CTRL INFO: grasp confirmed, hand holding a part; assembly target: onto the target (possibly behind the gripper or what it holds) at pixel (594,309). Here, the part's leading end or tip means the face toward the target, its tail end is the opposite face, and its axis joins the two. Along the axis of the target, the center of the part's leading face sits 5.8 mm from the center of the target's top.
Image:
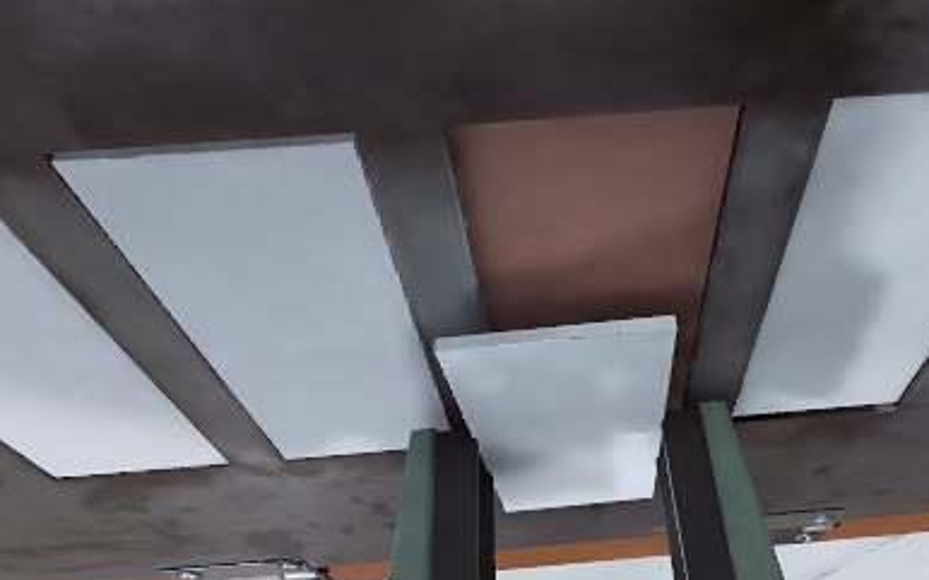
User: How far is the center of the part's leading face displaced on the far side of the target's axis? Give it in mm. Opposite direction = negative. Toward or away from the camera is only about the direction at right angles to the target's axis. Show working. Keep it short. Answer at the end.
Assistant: Leading end at [569, 431], target at [594, 309]
Gap along the axis ≈ 5.8 mm
Pushed straight on, it lands at [567, 406]
Its miss has a component of 92.0 px away from the camera
Scale that way ≈ 3.17 px/mm
Offset = 92.0 / 3.17 = 29.0 mm
Final answer: 29.0
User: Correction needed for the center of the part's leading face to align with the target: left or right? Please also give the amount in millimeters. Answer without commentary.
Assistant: 6.6 mm right
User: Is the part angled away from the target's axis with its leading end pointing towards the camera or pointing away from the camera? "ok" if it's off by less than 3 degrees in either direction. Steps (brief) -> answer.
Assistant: If it were straight, the part would be seen about 61° from end-on
It's seen about 66° from end-on
Its tail end leans 66 - 61 = 5° away from the camera, so its leading end points towards the camera
Final answer: Towards
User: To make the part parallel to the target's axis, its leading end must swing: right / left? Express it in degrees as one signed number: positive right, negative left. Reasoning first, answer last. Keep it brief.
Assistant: Leading end at [569, 431]
10 mm back along its center line: [573, 481]
If it were straight, that would be at [573, 479]
The difference has a component of 0.2 px left
At about 5.43 px/mm, that's 0.2 / 5.43 = 0.0 mm
Its tail end leans asin(0.0 / 10) = 0° that way
Final answer: 0
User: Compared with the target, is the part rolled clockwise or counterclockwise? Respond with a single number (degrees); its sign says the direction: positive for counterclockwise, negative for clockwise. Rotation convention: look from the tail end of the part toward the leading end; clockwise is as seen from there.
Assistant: 2
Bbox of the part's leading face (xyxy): [434, 315, 674, 502]
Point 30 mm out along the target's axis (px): [616, 478]
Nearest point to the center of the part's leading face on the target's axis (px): [597, 338]
